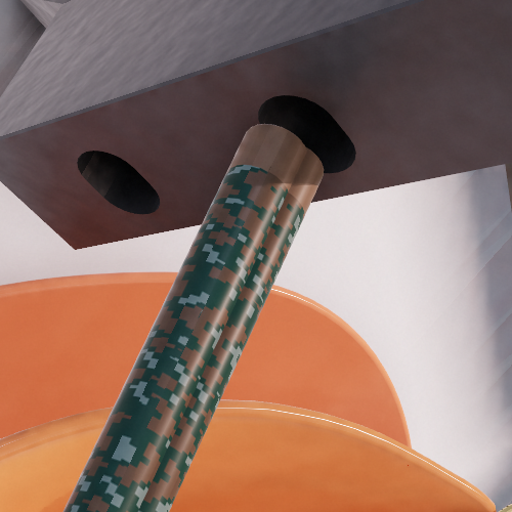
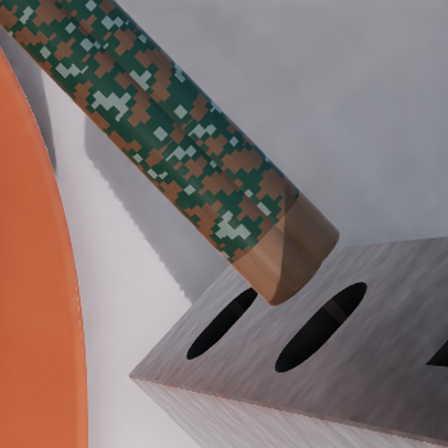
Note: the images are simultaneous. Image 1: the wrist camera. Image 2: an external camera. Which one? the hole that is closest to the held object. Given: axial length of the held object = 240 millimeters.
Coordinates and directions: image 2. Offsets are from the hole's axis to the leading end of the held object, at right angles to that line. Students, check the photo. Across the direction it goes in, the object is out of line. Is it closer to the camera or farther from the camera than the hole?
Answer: Closer
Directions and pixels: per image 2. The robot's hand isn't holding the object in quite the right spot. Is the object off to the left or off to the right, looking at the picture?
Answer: It's off to the right.
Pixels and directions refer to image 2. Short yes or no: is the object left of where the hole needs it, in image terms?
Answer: No
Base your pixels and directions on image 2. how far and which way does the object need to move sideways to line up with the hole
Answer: 3.9 mm left
